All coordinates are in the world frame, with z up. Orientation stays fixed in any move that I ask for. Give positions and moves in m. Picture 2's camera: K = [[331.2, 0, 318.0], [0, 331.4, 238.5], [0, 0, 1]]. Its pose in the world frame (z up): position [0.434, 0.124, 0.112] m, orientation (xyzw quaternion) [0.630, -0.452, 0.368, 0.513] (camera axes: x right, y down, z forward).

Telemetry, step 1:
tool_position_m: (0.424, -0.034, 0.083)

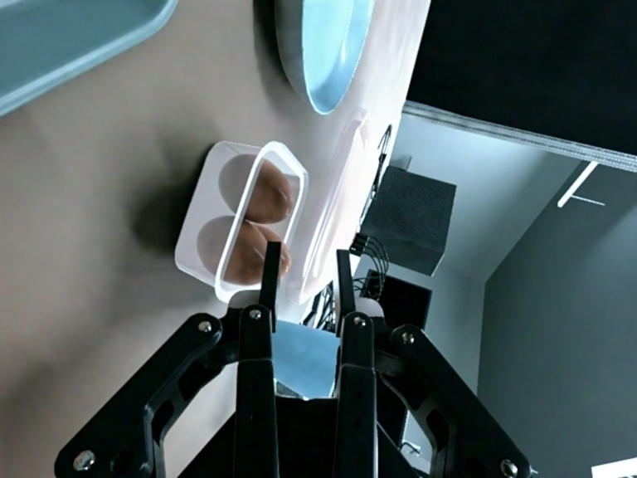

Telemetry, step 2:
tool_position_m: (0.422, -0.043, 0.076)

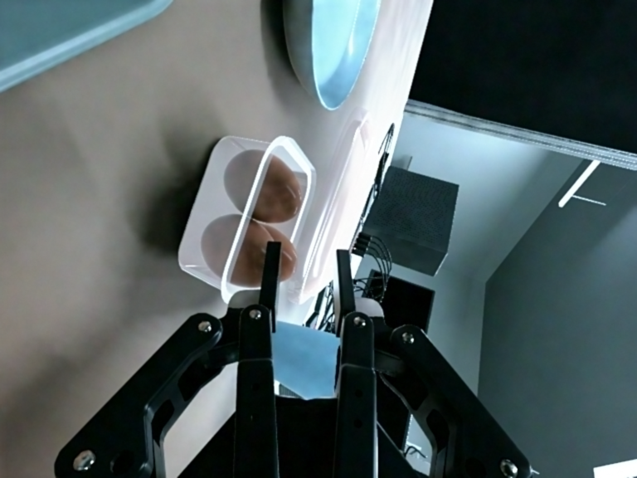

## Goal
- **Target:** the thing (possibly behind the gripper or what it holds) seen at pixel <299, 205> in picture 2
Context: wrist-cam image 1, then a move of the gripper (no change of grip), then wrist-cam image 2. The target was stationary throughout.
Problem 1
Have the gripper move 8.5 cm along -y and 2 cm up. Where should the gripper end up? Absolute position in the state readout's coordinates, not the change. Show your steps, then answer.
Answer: Now at (0.422, -0.043, 0.076)
Move by (0.000, -0.085, 0.020)
x: 0.422 + 0.000 = 0.422
y: -0.043 - 0.085 = -0.128
z: 0.076 + 0.020 = 0.096
Answer: (0.422, -0.128, 0.096)
